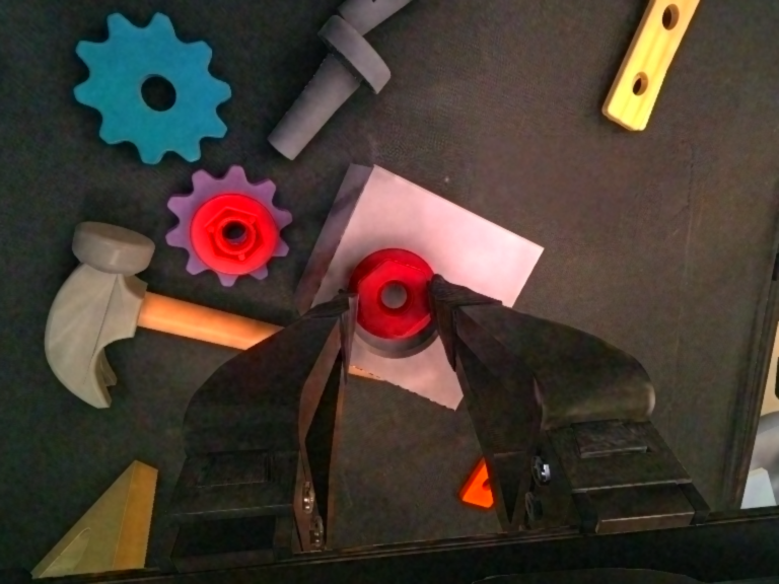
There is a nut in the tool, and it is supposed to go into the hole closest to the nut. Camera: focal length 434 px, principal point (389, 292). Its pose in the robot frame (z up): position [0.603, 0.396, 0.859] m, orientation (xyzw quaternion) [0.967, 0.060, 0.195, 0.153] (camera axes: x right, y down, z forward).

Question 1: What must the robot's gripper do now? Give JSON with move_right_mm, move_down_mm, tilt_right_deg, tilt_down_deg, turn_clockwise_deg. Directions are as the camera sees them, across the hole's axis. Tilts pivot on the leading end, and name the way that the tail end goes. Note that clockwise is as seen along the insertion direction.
{"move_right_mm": 1.2, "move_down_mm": 7.1, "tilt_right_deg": 0, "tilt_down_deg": 6, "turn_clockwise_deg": 0}
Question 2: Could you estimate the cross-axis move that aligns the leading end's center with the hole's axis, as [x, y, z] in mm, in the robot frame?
[2.1, -6.7, 1.3]
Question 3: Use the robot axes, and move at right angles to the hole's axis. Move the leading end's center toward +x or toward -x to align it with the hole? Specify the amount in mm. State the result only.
2.1 mm +x
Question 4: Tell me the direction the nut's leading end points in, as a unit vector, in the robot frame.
[0.36, -0.17, -0.92]
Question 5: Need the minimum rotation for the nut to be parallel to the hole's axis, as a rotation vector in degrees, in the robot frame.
[6, 1, 2]
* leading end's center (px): (393, 293)
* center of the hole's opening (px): (395, 310)
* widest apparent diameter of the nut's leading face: 91 px
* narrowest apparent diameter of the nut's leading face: 90 px
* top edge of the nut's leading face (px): (393, 248)
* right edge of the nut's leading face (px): (438, 293)
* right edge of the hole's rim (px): (446, 310)
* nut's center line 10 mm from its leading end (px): (394, 297)
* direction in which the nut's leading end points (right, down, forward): [-0.03, -0.11, 0.99]
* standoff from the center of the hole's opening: 1.7 mm
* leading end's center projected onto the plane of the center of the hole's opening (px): (392, 292)
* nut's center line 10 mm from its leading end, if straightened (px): (394, 300)
